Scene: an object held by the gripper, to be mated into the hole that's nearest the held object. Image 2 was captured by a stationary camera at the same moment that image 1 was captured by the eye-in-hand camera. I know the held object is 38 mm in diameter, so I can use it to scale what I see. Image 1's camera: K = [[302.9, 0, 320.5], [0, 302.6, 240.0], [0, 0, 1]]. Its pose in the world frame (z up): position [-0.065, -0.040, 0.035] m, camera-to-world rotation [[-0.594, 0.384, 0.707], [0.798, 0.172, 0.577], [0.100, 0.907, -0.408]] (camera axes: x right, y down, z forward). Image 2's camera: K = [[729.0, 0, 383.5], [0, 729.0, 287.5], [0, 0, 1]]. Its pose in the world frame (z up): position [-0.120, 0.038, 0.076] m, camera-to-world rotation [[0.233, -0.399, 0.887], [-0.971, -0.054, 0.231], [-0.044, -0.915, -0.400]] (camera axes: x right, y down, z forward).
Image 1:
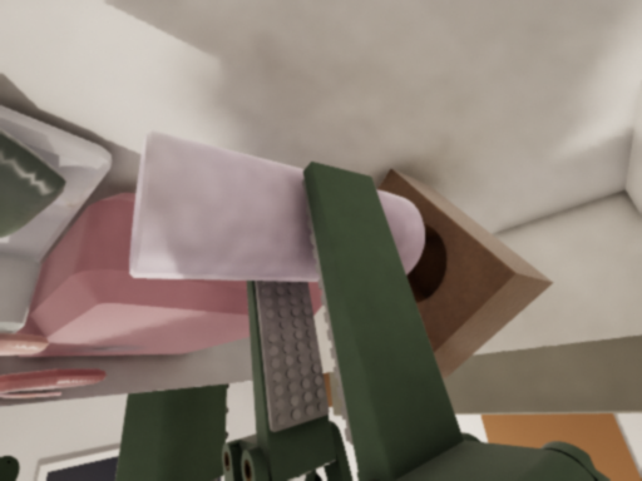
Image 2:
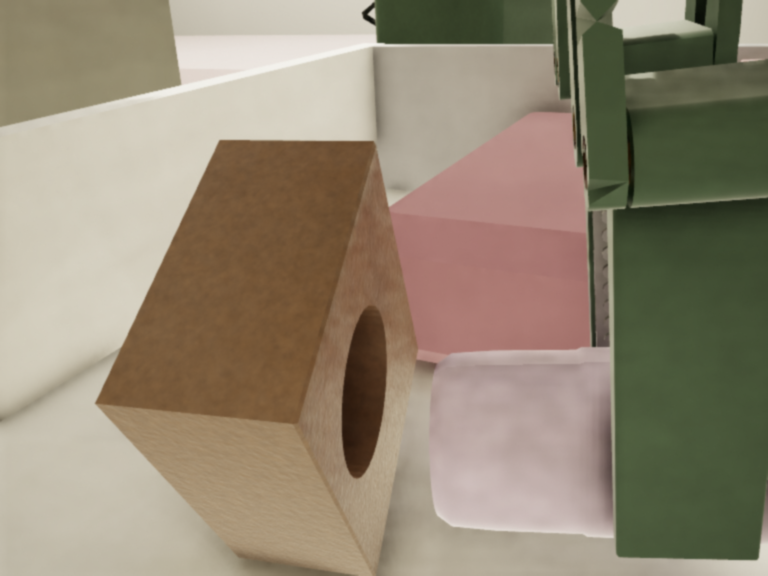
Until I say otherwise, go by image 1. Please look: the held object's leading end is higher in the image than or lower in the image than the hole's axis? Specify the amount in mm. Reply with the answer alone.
9 mm higher
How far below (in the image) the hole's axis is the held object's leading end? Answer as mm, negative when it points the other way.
-9
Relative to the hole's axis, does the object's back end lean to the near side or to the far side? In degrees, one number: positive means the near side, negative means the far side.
-1.4
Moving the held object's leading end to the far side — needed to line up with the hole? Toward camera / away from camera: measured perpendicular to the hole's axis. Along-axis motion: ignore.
Yes
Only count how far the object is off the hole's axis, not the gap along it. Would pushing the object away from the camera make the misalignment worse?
No
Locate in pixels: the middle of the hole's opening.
[409, 262]
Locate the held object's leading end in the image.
[393, 239]
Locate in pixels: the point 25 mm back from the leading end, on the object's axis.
[348, 232]
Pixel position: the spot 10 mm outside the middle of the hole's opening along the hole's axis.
[395, 259]
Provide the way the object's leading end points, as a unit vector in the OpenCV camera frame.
[0.83, 0.09, 0.55]
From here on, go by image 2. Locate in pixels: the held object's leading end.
[439, 437]
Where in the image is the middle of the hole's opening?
[366, 390]
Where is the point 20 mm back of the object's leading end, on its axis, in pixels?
[534, 439]
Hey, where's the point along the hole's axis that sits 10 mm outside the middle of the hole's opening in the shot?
[409, 394]
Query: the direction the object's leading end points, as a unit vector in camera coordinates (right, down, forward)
[-0.98, 0.03, 0.20]
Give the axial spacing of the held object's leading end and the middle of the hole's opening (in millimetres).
18
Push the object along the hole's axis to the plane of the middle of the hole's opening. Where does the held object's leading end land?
[359, 429]
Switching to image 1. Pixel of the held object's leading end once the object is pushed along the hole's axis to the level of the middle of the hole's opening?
[419, 245]
